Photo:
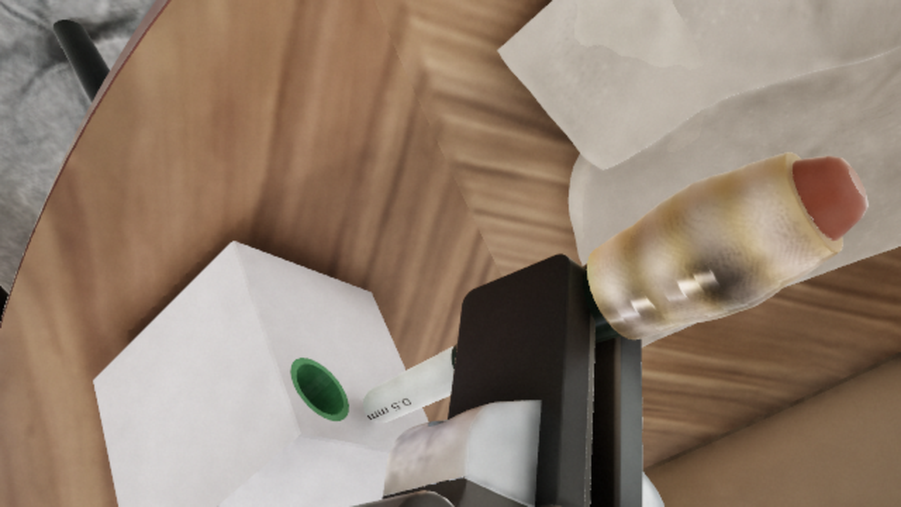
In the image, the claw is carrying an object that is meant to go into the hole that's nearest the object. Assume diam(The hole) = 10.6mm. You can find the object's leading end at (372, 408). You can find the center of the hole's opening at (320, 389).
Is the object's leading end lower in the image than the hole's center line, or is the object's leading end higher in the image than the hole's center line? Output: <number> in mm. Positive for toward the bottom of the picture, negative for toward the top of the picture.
8.5
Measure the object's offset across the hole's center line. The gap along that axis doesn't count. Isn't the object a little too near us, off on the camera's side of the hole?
No
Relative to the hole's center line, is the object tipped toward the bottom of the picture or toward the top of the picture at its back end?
Down
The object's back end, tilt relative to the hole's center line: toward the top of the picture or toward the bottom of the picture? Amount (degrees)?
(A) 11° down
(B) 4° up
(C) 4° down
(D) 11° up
A
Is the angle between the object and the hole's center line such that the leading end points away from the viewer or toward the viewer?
Away
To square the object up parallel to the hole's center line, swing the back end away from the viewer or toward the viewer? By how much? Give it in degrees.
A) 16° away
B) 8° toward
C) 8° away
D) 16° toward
A
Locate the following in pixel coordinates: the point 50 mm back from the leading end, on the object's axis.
(597, 303)
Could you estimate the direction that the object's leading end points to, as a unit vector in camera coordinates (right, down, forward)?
[-0.71, 0.41, 0.57]
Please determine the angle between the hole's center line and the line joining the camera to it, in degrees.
60°
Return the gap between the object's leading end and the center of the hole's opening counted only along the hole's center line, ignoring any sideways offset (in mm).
1.7 mm
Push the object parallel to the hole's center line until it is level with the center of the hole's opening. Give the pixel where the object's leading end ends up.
(365, 413)
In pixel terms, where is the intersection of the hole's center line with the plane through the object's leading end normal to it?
(326, 383)
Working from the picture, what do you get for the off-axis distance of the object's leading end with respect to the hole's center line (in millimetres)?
10.7 mm
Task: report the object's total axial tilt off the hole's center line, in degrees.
19°
